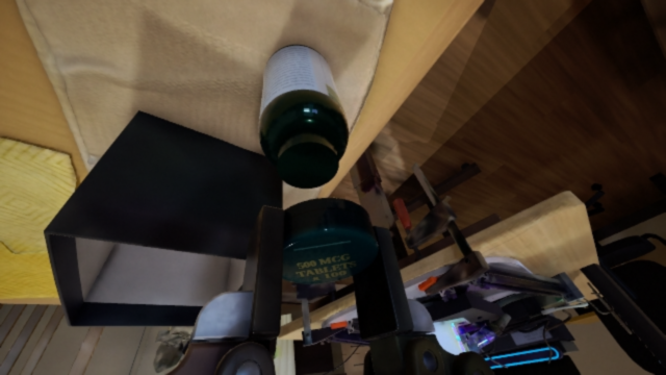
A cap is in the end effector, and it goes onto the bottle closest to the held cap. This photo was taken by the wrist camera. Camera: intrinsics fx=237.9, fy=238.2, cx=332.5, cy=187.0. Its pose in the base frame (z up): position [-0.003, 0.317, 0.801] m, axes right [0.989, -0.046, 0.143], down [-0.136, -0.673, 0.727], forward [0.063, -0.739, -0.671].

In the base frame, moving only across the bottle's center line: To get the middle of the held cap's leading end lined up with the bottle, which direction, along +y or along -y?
+y
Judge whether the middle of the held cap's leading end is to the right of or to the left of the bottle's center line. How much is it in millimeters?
Right, 2 mm
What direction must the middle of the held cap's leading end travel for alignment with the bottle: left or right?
Left
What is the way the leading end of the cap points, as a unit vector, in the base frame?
[0.00, -0.01, -1.00]
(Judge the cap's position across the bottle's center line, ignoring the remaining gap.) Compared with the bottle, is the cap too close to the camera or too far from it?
Too far
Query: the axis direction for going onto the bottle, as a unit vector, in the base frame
[0.00, 0.00, -1.00]
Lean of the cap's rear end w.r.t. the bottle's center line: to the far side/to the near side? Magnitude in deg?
Near side, 1°
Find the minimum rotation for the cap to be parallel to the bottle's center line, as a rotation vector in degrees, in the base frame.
[1, 0, 0]
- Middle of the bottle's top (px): [308, 167]
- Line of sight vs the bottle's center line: 42°
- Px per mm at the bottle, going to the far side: 1.5
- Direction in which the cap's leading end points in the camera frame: [-0.14, -0.72, 0.68]
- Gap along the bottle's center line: 35 mm
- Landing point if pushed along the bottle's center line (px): [313, 170]
